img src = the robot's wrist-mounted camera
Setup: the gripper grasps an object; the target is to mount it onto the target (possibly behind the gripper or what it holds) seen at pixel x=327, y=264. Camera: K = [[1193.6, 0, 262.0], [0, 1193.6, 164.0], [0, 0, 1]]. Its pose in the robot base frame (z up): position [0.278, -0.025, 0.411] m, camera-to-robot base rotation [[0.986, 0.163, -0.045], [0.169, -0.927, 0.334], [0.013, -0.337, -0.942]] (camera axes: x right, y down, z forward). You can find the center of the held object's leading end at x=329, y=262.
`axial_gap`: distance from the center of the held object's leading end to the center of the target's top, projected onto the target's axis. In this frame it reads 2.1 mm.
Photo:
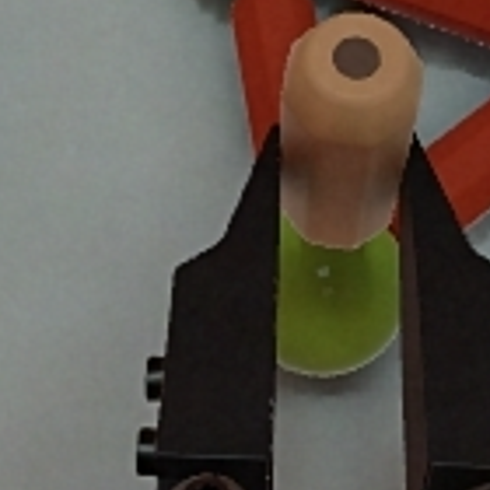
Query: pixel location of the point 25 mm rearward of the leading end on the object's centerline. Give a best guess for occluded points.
x=335, y=212

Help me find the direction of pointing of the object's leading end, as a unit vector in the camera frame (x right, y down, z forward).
[0.01, 0.40, 0.92]

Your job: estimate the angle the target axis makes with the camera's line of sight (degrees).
15

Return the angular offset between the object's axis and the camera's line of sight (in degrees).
19

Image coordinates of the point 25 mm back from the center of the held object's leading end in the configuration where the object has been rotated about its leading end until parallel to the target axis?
x=339, y=222

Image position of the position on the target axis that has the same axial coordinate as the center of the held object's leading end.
x=327, y=261

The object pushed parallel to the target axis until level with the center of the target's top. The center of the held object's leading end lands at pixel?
x=328, y=265

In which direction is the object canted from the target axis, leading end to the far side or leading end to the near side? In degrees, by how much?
4 degrees to the near side

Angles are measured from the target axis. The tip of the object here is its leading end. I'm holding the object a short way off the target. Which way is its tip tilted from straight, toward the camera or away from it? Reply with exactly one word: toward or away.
toward

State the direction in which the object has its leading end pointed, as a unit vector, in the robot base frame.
[0.03, -0.07, -1.00]

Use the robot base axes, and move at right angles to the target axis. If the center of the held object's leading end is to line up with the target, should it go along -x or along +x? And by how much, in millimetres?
0 mm

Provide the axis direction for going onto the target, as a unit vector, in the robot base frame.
[0.00, 0.00, -1.00]
